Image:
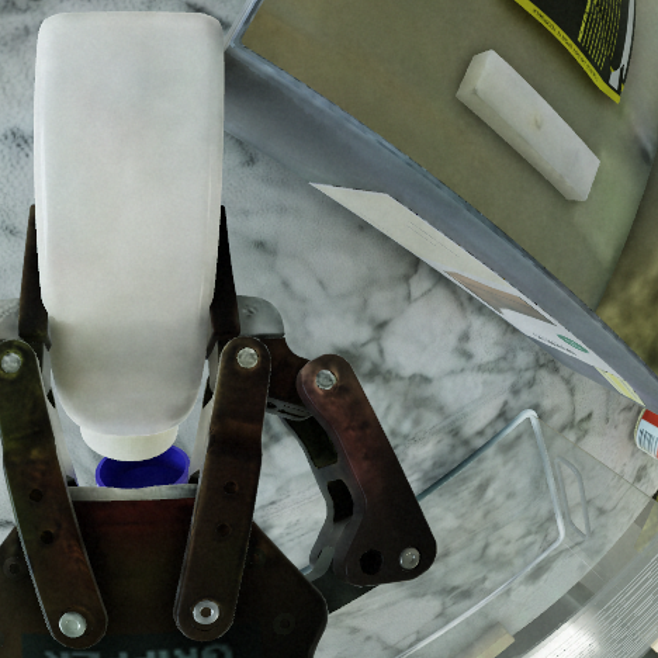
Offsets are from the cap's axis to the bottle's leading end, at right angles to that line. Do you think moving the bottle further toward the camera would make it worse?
Yes
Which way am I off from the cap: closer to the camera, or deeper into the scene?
Closer to the camera.
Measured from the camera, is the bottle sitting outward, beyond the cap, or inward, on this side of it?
Inward
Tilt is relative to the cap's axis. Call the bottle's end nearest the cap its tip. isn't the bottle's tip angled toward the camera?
no
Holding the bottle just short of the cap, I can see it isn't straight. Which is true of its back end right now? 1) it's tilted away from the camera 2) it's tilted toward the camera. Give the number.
2
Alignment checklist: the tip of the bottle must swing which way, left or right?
right
